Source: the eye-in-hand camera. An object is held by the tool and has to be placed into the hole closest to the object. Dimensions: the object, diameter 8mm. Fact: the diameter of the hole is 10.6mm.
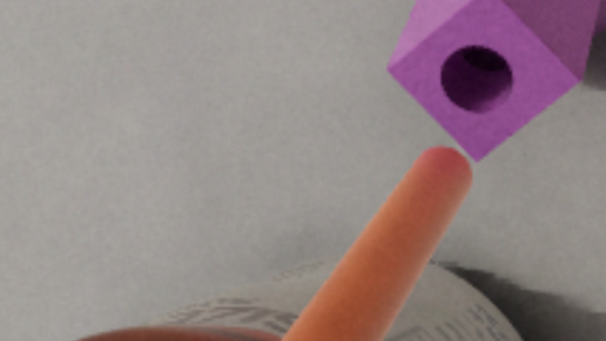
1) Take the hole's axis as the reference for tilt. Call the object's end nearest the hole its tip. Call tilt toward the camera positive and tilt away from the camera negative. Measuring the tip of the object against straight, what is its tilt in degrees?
-14.0°
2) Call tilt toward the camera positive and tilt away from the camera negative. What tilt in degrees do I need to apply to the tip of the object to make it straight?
+14.0°
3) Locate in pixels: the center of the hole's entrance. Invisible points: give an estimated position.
[476, 79]
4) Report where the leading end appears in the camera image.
[442, 175]
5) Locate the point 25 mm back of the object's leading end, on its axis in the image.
[412, 220]
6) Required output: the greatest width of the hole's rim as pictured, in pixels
74
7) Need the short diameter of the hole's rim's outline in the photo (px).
66
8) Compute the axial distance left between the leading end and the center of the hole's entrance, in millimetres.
31
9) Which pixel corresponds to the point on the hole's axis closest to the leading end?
[443, 177]
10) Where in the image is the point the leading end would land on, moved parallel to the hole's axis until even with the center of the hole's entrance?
[475, 77]
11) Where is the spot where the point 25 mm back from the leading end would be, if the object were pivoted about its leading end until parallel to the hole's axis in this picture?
[410, 270]
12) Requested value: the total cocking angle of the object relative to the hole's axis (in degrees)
14.5
